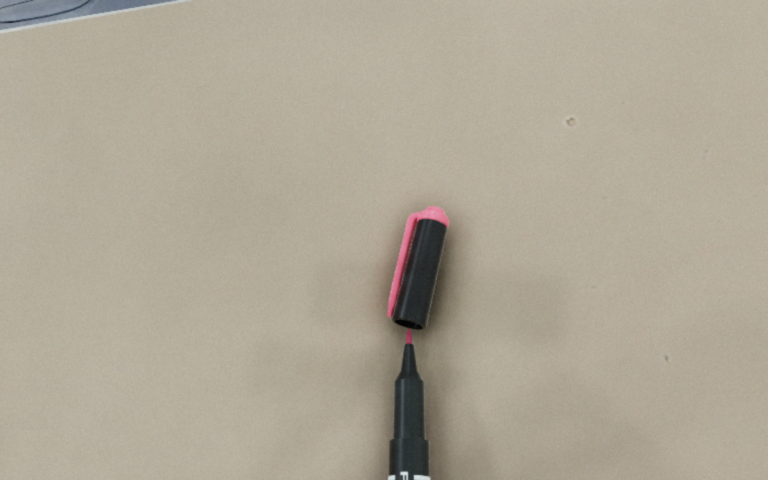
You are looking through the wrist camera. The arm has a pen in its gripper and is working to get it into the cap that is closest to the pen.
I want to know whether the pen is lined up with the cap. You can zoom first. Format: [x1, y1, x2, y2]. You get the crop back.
[320, 270, 460, 410]
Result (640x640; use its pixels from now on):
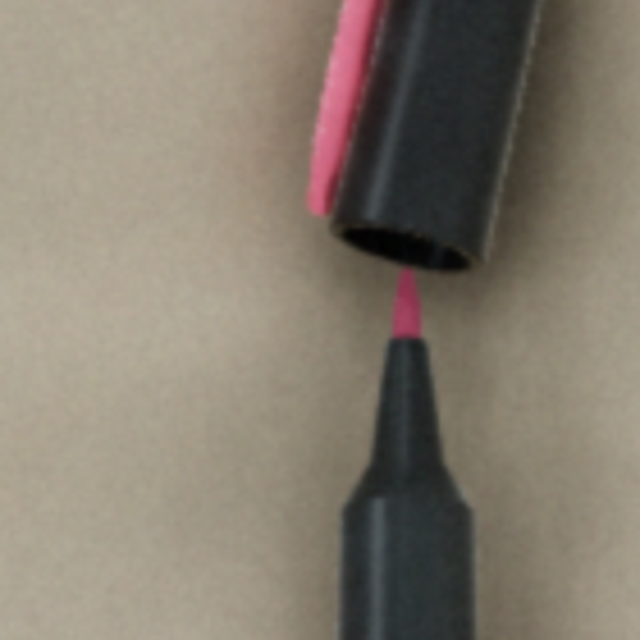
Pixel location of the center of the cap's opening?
[405, 248]
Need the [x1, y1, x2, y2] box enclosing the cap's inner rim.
[341, 227, 470, 270]
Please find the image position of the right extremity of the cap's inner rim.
[470, 265]
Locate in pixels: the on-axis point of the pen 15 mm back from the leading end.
[407, 501]
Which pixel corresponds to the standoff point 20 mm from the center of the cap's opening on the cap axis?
[332, 557]
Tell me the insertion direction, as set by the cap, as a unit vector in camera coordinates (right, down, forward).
[0.24, -0.90, 0.37]
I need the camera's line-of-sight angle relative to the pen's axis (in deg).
69
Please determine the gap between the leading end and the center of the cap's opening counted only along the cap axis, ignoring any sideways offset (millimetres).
2
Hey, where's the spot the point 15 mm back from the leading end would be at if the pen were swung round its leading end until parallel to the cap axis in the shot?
[352, 501]
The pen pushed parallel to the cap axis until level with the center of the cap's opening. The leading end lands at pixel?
[413, 243]
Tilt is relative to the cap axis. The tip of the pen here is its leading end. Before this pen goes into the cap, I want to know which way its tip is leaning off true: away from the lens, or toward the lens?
Away from the lens
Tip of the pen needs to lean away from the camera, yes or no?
No
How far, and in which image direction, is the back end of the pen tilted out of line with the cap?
13° to the right
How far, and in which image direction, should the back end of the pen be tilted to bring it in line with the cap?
13° to the left
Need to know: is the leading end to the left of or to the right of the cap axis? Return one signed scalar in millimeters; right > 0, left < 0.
0
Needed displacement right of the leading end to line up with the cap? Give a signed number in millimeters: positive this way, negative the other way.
0
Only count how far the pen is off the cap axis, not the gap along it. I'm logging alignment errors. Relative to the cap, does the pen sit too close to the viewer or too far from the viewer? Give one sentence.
It sits too close to the viewer.
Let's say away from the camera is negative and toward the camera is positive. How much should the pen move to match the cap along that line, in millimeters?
-2 mm
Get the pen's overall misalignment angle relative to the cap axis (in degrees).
16
